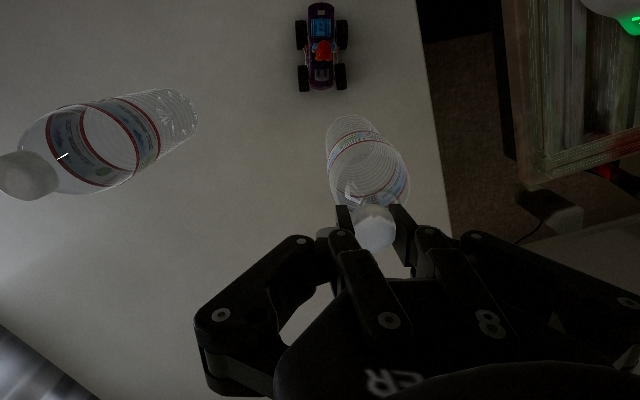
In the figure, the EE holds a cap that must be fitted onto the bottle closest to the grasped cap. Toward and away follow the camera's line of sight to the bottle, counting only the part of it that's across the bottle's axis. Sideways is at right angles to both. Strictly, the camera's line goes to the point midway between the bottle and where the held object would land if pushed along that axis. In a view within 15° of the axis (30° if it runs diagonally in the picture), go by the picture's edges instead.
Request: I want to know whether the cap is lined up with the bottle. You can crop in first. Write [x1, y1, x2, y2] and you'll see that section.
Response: [310, 170, 430, 290]
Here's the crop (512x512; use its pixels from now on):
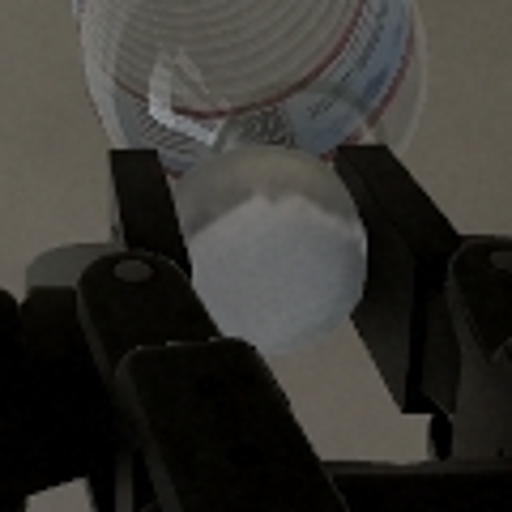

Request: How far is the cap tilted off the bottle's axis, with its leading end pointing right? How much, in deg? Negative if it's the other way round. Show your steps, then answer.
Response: Leading end at (252, 231)
10 mm back along its center line: (266, 272)
If it were straight, that would be at (265, 271)
The difference has a component of 0.5 px right
At about 7.59 px/mm, that's 0.5 / 7.59 = 0.1 mm
Its tail end leans asin(0.1 / 10) = 1° that way, so its leading end points left
Final answer: -1
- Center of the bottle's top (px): (313, 195)
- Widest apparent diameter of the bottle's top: 156 px
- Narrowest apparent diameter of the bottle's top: 128 px
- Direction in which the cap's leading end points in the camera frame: [-0.03, -0.47, 0.88]
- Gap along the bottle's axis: 8.3 mm
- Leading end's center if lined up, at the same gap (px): (326, 225)
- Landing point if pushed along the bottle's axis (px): (242, 201)
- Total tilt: 1°
